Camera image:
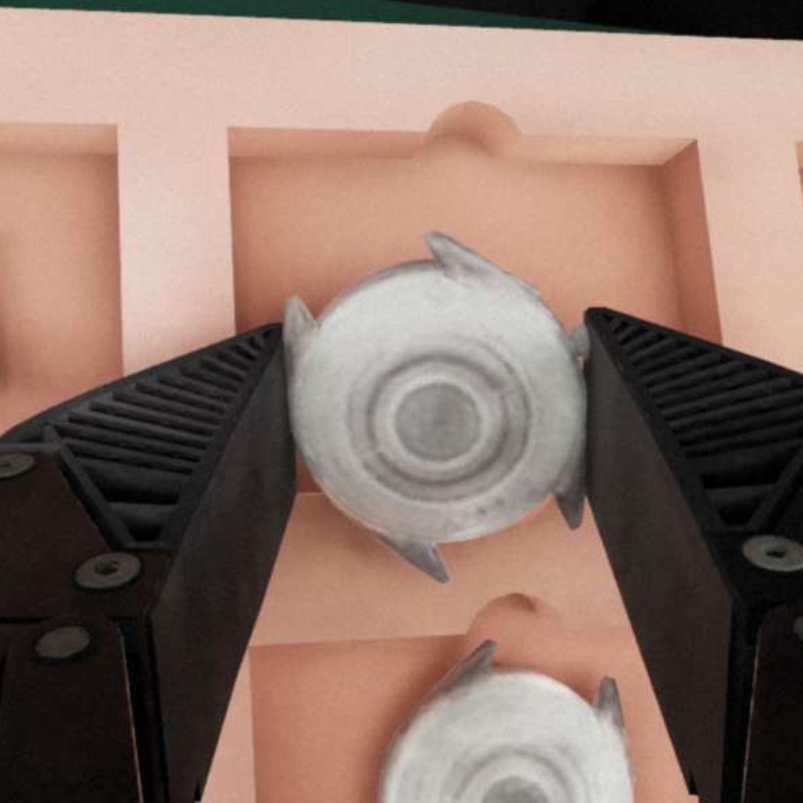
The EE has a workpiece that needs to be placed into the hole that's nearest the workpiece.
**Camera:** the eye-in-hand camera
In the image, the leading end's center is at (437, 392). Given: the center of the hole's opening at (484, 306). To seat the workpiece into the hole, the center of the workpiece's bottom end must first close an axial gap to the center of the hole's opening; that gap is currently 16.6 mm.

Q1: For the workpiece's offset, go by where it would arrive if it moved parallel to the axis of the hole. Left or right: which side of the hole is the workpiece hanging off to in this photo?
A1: left

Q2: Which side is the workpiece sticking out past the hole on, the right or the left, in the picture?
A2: left

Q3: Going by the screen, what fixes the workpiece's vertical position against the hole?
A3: Bring it higher

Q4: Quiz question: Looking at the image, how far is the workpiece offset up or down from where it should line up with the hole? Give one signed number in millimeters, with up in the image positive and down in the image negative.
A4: -15.8 mm

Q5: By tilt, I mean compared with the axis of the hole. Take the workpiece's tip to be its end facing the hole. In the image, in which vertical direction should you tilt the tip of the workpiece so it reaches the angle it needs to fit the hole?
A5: Down

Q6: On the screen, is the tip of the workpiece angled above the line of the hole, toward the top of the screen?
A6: Yes

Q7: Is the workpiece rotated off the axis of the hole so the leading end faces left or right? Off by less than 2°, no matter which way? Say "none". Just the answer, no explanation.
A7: Right

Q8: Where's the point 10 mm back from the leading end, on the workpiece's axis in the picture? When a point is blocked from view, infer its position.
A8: (437, 421)

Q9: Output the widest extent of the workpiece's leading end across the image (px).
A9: 284 px

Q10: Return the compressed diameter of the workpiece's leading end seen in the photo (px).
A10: 261 px

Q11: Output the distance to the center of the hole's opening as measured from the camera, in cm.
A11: 17.1 cm

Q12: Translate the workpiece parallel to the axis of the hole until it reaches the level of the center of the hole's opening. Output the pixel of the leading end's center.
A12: (418, 400)

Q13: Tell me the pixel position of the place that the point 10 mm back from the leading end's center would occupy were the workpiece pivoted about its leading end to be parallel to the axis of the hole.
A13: (450, 386)

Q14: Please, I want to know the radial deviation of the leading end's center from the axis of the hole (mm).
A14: 19.4 mm
